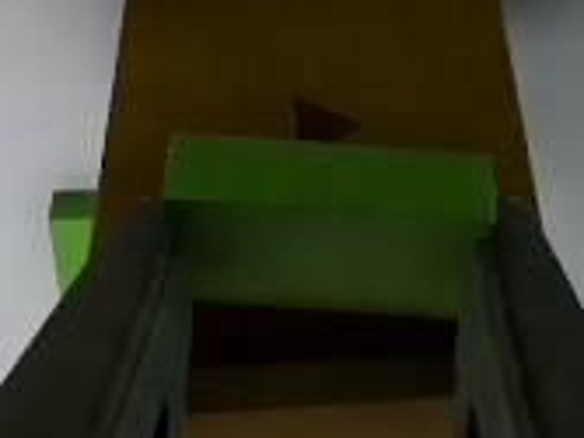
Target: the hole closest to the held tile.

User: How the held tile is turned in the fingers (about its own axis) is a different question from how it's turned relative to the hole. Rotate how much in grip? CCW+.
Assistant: +2°
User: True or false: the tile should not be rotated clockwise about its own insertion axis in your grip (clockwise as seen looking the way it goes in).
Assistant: True
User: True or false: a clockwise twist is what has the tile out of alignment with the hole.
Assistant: True
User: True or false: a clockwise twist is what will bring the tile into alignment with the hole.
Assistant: False
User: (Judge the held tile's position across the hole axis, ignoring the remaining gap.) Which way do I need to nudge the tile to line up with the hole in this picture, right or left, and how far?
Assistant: Left, 0.6 mm
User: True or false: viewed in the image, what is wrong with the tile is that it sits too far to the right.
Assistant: True
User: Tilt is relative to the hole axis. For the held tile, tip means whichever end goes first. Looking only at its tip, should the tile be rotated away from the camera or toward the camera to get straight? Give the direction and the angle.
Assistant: Toward the camera, 13°
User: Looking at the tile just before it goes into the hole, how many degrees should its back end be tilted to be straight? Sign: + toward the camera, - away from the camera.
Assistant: -13°
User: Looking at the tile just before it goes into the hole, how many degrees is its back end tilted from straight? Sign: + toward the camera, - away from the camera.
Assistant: +13°
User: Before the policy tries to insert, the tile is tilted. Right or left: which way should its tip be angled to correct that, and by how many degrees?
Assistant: Right, 2 degrees
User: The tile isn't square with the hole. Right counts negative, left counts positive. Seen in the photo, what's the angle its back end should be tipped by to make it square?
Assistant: 2°
